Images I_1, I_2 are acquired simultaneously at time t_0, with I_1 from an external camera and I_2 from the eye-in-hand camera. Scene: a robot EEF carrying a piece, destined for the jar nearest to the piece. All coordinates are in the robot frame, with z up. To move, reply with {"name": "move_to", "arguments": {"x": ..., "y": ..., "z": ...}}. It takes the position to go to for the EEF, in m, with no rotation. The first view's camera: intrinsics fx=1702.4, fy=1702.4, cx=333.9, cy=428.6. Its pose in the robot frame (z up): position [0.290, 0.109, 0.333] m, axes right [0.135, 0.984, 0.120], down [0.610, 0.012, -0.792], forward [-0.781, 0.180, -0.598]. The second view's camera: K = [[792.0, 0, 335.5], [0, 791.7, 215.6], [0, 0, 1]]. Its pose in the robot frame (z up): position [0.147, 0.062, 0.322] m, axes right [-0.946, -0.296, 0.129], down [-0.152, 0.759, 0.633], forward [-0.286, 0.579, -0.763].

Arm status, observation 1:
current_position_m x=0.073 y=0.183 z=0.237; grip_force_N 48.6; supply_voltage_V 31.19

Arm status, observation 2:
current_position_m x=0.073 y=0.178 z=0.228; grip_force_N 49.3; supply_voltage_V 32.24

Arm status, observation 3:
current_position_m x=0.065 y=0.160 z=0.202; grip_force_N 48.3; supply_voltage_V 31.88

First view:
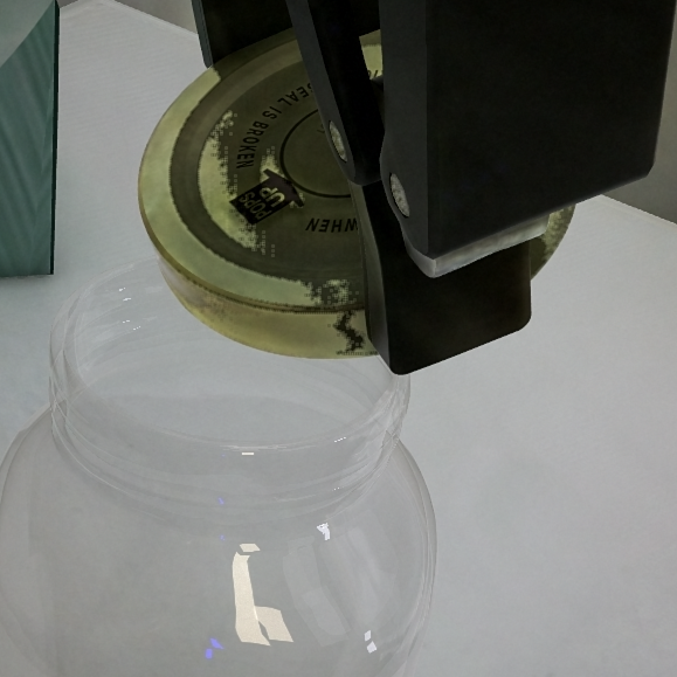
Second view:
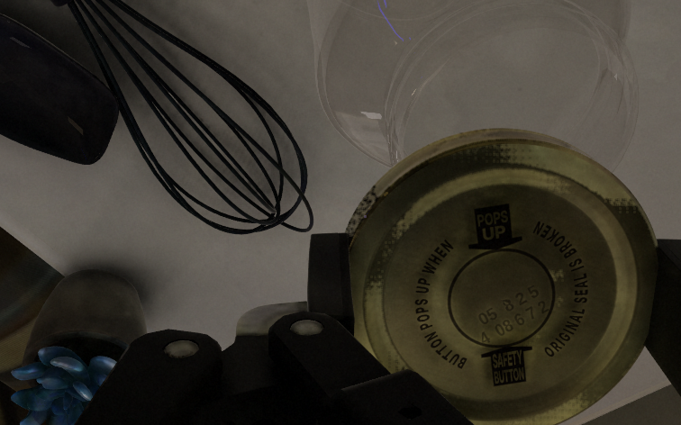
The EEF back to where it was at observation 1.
{"name": "move_to", "arguments": {"x": 0.073, "y": 0.183, "z": 0.237}}
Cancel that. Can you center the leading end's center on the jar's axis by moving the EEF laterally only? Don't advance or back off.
{"name": "move_to", "arguments": {"x": 0.054, "y": 0.144, "z": 0.202}}
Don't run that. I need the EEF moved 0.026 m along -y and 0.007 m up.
{"name": "move_to", "arguments": {"x": 0.065, "y": 0.134, "z": 0.209}}
